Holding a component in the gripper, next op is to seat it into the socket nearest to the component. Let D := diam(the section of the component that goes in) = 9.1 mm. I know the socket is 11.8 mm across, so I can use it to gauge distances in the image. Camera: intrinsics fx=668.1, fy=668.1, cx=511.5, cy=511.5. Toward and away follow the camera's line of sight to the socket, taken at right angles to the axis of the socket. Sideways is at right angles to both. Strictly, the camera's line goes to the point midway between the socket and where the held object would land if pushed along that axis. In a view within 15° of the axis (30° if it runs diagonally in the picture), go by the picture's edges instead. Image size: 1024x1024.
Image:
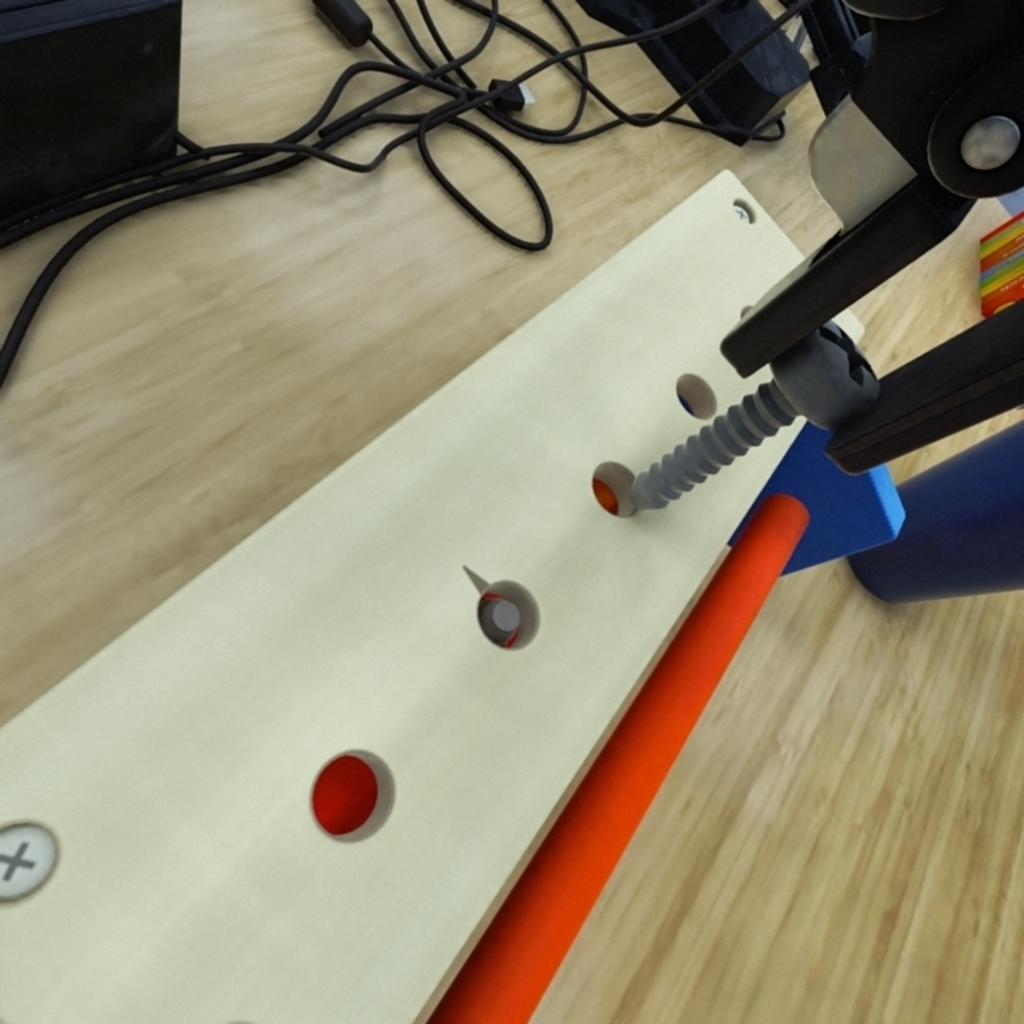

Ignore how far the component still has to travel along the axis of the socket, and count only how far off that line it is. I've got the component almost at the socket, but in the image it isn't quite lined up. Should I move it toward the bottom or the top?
top

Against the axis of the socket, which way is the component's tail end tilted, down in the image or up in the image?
up

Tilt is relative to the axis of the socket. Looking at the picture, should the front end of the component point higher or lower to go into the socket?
higher

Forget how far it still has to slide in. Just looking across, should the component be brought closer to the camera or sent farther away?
closer

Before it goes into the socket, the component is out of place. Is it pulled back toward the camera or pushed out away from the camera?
Pushed out

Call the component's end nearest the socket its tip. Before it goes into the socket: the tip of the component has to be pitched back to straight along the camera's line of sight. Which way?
Away from the lens
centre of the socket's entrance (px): (617, 489)
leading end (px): (638, 500)
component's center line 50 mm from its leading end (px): (848, 353)
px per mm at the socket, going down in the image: 4.6
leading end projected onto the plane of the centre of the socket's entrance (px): (630, 504)
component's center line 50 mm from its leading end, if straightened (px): (834, 386)
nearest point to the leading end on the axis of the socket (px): (624, 484)
